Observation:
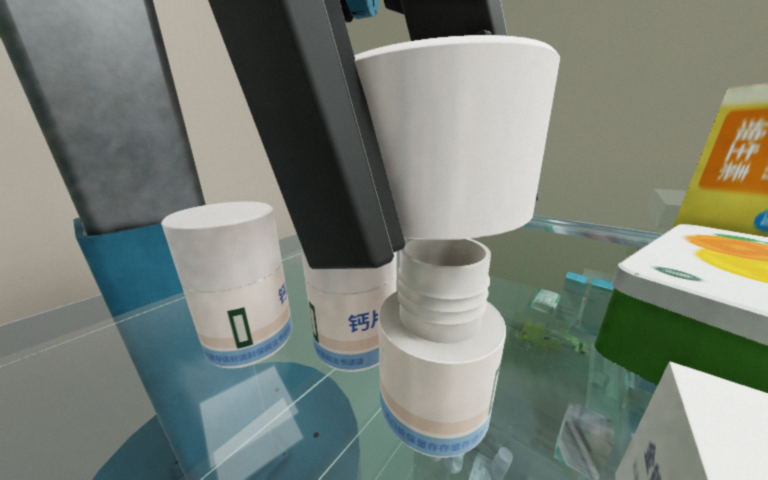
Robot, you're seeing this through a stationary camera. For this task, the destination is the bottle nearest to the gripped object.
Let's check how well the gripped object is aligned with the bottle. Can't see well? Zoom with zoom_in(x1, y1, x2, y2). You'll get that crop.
zoom_in(230, 0, 670, 440)
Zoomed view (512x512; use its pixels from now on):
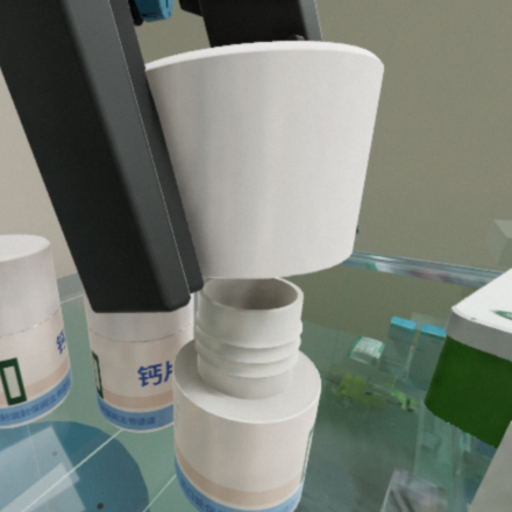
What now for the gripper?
Shift the gripped object 4 mm to the right and 15 mm further from the camera. Then push it straight on.
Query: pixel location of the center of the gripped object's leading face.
(234, 241)
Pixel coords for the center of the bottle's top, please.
(249, 289)
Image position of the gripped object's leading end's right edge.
(347, 243)
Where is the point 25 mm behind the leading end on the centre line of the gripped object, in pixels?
(238, 94)
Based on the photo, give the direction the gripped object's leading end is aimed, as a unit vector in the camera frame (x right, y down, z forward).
[0.04, 0.93, 0.37]
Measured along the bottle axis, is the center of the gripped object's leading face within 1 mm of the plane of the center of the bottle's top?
no
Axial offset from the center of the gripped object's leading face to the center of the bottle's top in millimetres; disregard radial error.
16 mm
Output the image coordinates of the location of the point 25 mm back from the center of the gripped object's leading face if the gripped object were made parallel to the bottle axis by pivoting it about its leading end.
(242, 94)
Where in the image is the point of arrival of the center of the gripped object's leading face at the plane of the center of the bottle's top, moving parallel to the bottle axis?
(231, 315)
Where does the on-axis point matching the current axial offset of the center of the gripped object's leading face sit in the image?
(253, 227)
